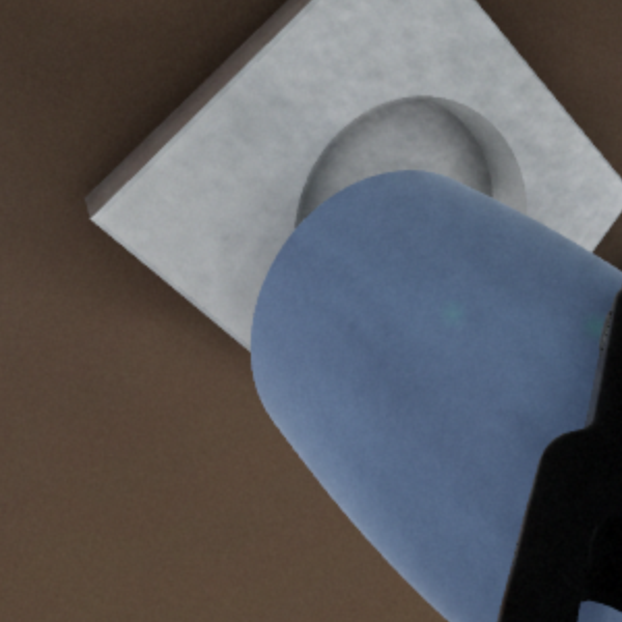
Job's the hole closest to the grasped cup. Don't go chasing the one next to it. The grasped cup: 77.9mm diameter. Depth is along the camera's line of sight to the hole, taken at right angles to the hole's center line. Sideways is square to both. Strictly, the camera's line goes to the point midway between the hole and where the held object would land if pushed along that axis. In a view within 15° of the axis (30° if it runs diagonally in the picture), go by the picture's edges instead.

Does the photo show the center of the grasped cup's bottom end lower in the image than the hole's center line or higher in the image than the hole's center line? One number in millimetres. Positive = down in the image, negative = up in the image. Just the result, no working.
25.3

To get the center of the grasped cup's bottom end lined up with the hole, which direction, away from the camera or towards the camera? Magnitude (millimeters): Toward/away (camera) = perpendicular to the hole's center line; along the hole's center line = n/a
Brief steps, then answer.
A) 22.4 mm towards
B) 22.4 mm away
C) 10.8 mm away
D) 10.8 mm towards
Leading end at [393, 313], hole at [419, 224]
Gap along the axis ≈ 30.2 mm
Pushed straight in, it lands at [352, 283]
Its miss has a component of 31.1 px towards the camera
Scale that way ≈ 2.88 px/mm
Offset = 31.1 / 2.88 = 10.8 mm
So: C

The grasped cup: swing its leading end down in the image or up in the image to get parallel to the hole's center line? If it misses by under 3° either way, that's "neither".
neither

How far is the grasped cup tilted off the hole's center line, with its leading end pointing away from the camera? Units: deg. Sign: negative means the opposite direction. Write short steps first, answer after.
If it were straight, the grasped cup would be seen about 30° from end-on
It's seen about 36° from end-on
Its back end leans 36 - 30 = 6° away from the camera, so its leading end points towards the camera
So: -6

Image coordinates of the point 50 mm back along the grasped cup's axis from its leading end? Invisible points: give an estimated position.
[504, 403]
